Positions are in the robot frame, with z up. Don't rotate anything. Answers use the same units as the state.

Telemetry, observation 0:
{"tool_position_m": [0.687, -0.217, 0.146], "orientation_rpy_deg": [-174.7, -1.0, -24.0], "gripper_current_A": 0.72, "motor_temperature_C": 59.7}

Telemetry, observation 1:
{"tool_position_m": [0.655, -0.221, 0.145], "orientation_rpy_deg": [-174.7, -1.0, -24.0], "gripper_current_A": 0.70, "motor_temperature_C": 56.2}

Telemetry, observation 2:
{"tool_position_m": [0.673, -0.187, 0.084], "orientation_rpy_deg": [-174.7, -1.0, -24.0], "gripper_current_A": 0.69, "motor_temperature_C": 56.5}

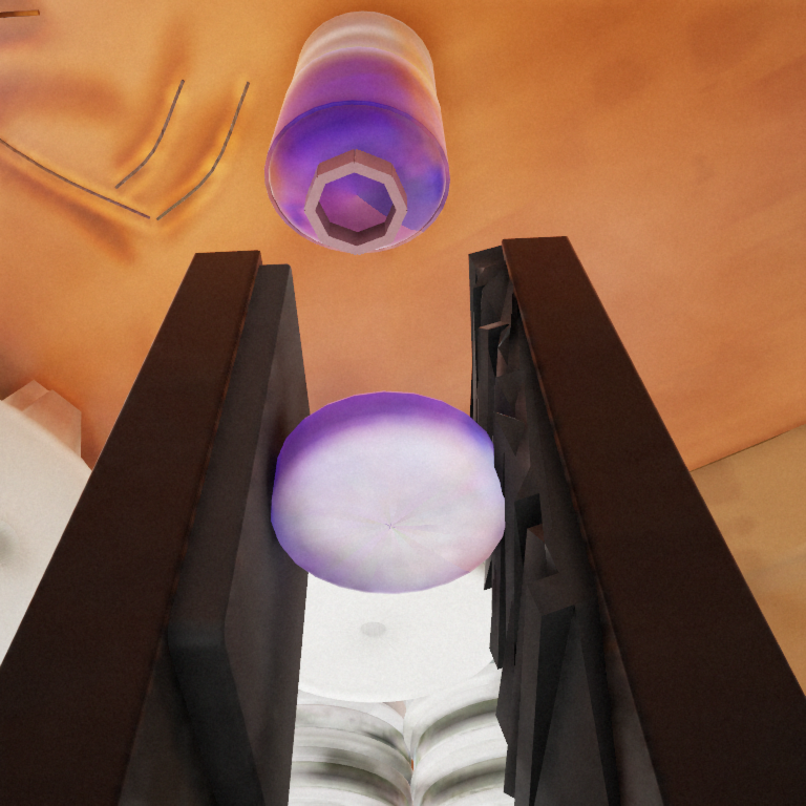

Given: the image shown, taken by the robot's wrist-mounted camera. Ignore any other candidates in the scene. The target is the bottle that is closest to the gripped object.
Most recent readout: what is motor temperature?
56.5 C
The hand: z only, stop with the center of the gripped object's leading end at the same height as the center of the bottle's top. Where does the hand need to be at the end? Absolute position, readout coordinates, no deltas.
[0.673, -0.187, 0.032]
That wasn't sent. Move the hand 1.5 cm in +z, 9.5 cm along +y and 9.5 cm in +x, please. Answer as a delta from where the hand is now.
[0.095, 0.095, 0.015]
